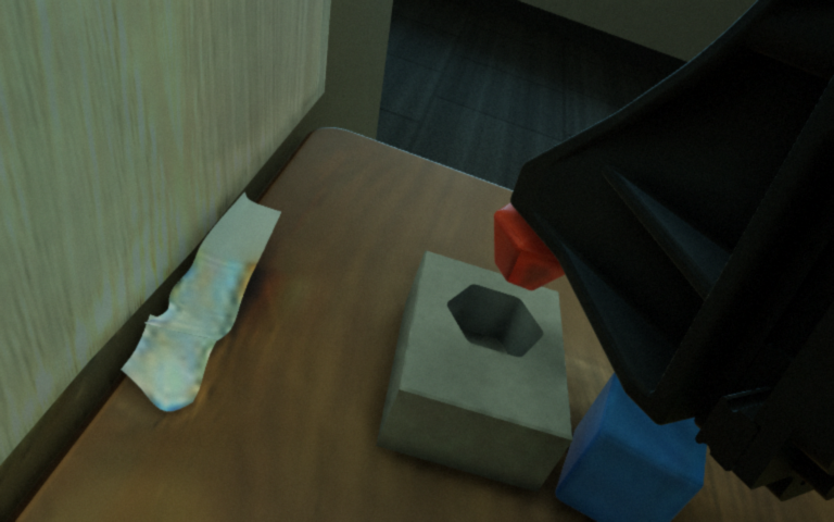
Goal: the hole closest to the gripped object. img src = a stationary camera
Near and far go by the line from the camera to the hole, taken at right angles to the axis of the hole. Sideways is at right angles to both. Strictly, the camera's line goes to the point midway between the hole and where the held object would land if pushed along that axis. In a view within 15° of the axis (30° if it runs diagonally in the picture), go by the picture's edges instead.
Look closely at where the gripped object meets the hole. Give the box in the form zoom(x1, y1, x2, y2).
zoom(400, 210, 630, 440)
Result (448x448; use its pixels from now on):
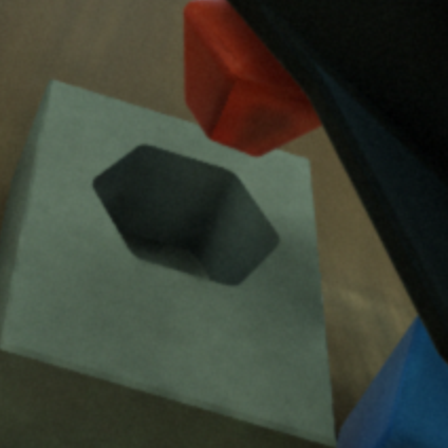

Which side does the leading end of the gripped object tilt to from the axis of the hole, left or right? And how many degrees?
5° left

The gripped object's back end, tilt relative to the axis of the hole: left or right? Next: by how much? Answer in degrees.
5° right

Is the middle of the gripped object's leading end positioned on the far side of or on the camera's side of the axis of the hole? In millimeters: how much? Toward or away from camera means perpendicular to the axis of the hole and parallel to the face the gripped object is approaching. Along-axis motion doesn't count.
2.5 mm to the camera's side
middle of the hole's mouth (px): [186, 211]
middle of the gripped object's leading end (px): [231, 121]
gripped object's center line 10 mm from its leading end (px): [263, 70]
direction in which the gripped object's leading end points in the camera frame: [-0.36, 0.73, 0.58]
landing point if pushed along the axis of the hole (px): [182, 220]
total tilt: 5°
